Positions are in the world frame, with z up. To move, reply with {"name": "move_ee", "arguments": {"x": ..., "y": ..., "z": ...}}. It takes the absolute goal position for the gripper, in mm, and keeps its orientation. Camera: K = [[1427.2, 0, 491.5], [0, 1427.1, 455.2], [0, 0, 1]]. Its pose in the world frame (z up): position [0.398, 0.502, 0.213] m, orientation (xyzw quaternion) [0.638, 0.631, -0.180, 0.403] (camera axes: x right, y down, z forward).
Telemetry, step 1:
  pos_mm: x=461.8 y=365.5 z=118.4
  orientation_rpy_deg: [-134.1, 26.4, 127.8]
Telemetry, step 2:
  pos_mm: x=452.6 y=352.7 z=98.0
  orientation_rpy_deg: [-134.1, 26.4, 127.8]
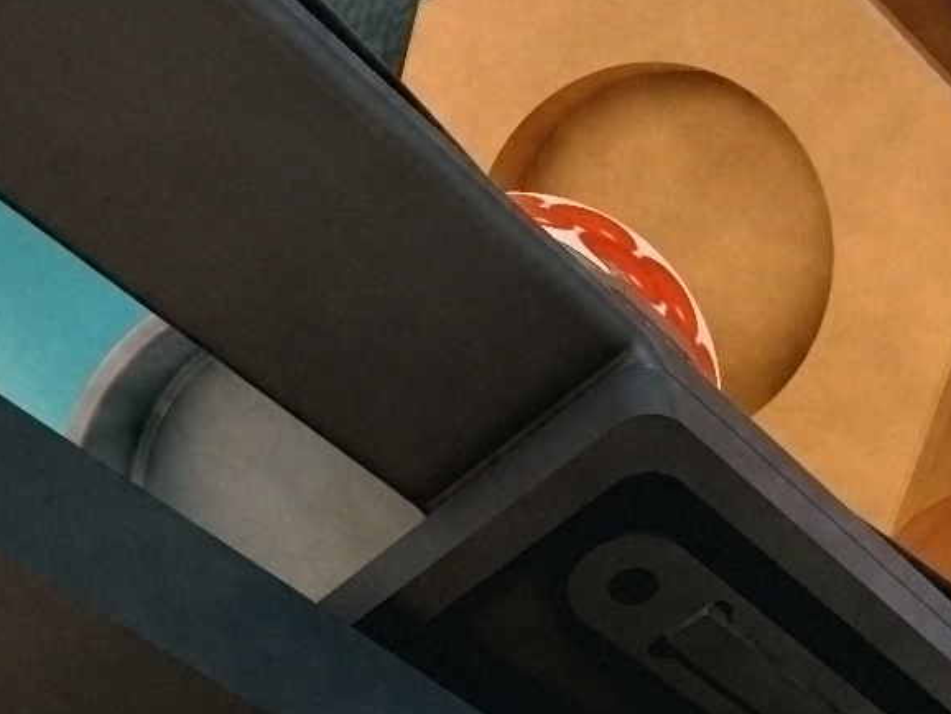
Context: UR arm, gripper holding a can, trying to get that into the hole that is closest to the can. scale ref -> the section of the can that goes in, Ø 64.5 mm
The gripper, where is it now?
x=452.6 y=352.7 z=98.0
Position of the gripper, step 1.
x=461.8 y=365.5 z=118.4
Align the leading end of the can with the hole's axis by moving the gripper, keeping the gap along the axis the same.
{"name": "move_ee", "arguments": {"x": 432.8, "y": 360.6, "z": 91.0}}
